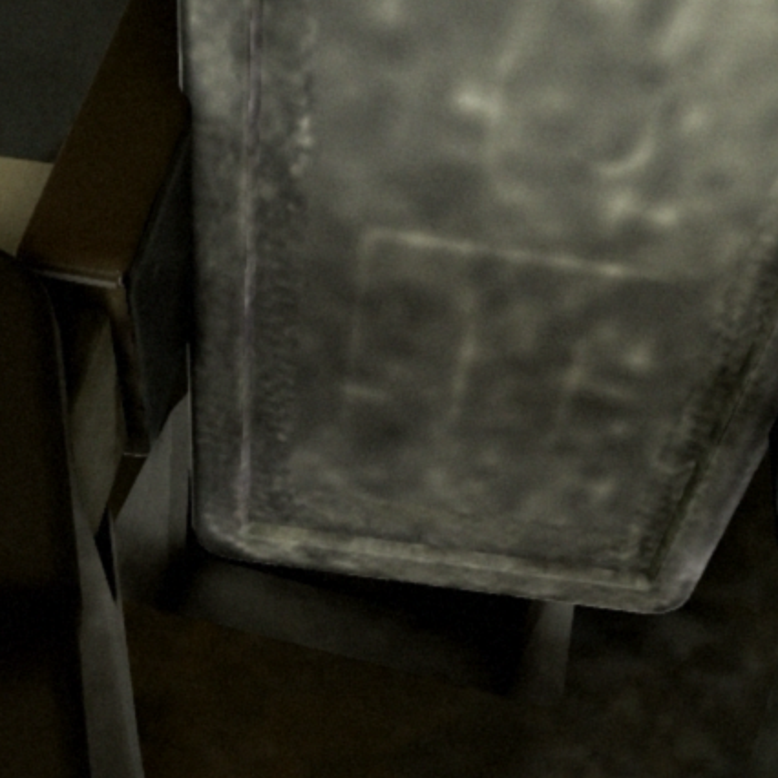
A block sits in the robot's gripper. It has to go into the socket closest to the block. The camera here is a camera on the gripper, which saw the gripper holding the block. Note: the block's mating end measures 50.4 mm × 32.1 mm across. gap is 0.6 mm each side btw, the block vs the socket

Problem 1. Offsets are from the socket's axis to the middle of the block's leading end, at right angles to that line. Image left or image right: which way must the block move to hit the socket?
Image left

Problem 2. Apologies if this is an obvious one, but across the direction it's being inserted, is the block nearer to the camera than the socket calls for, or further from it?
further

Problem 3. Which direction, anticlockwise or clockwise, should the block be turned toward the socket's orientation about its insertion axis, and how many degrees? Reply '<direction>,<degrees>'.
clockwise,6

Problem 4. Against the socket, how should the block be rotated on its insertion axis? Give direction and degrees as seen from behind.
Clockwise 6°

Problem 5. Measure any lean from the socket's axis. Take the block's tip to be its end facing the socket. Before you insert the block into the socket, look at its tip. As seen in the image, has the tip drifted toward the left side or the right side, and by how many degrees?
The right side, 3 degrees

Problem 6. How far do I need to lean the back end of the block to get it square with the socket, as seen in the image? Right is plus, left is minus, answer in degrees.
3°
